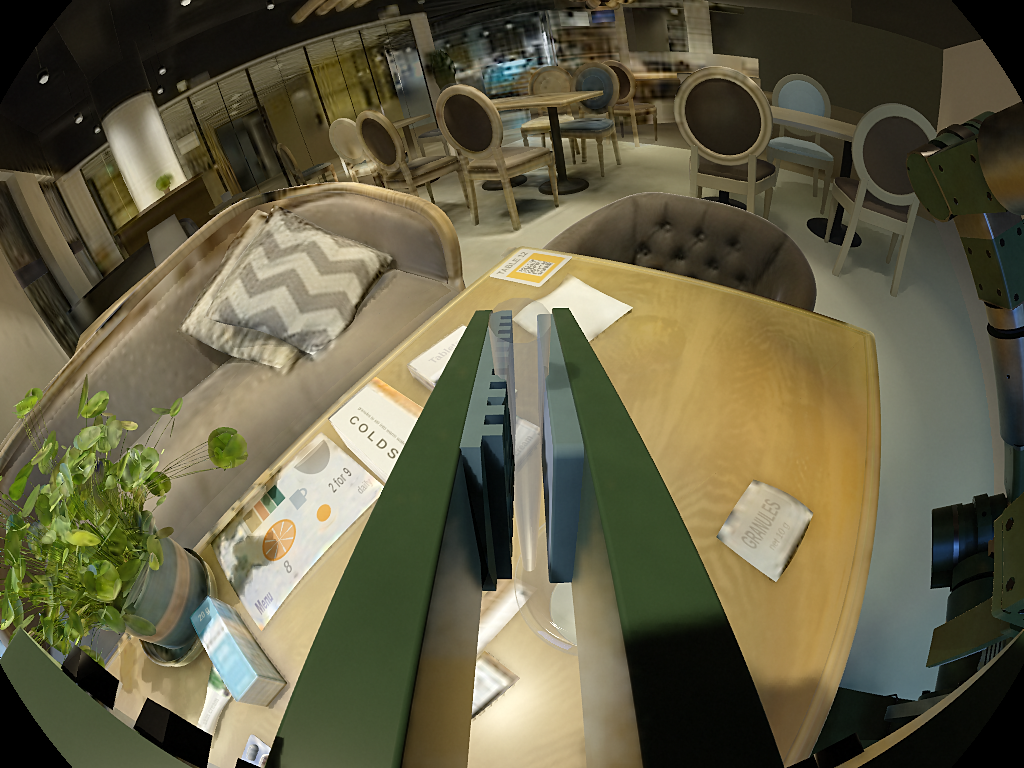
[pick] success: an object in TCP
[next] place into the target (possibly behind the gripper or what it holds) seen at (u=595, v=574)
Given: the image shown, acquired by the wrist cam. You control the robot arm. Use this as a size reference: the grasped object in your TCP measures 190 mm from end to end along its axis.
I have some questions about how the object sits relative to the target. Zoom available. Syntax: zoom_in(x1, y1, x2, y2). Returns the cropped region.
zoom_in(380, 358, 790, 768)
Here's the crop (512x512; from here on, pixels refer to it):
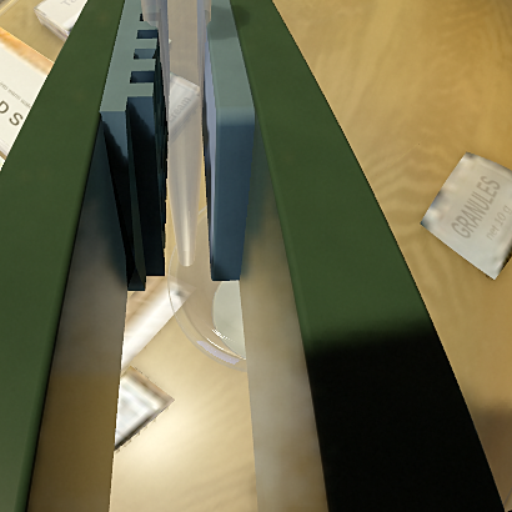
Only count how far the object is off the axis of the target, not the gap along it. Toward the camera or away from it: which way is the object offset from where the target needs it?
Away
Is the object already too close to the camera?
No
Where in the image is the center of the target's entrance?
(269, 270)
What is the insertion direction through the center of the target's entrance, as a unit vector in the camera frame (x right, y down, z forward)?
[0.18, 0.69, 0.70]
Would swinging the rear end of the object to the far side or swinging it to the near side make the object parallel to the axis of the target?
Far side
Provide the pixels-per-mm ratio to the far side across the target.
2.1
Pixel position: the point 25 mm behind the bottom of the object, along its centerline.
(186, 249)
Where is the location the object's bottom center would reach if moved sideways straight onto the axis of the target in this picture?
(269, 265)
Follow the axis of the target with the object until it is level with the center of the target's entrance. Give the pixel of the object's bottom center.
(188, 263)
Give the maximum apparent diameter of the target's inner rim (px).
148
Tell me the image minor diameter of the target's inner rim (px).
135
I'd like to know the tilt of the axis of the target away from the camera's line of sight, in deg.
17
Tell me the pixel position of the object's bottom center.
(186, 258)
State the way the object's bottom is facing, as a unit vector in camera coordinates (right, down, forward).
[0.04, 0.56, 0.83]
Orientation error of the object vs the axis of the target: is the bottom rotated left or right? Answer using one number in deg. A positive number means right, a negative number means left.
-6
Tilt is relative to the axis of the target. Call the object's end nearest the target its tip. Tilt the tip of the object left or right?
Right
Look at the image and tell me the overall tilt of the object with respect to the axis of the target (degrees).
13
